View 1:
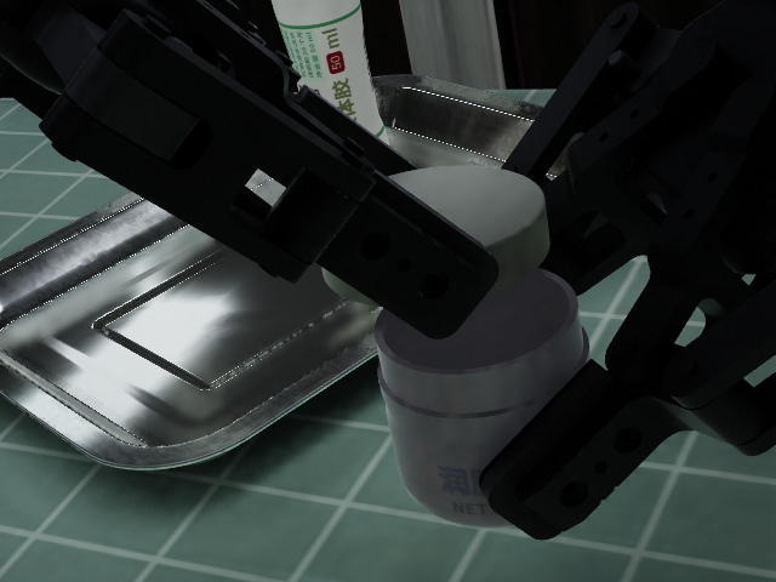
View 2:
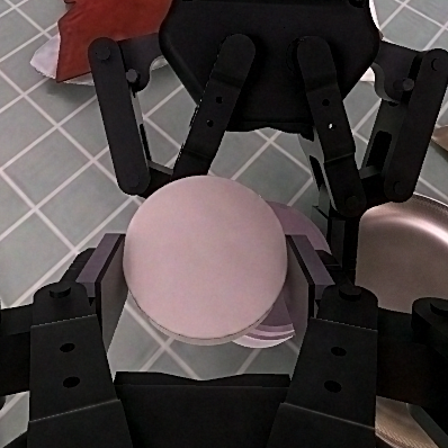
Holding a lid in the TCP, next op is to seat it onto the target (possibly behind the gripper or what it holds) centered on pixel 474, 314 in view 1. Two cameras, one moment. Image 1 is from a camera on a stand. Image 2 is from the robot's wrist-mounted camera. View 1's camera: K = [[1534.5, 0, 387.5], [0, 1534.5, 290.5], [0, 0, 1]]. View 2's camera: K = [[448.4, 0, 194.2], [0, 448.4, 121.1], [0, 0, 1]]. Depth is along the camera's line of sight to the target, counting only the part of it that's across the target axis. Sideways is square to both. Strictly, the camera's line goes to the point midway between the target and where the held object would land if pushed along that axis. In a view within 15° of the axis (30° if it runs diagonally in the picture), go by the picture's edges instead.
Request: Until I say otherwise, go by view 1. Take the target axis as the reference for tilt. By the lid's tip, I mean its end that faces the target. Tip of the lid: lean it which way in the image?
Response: Right

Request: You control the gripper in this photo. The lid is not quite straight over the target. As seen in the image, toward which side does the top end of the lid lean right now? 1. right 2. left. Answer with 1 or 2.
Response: 1

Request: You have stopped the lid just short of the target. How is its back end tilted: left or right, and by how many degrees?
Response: Right, 2.6°

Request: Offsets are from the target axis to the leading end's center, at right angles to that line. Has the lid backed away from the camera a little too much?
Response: Yes

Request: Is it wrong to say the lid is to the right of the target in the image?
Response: Yes

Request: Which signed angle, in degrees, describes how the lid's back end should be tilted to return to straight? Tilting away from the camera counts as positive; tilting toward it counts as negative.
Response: -4.5°

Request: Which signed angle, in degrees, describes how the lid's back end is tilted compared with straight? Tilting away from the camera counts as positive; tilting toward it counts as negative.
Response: +4.5°
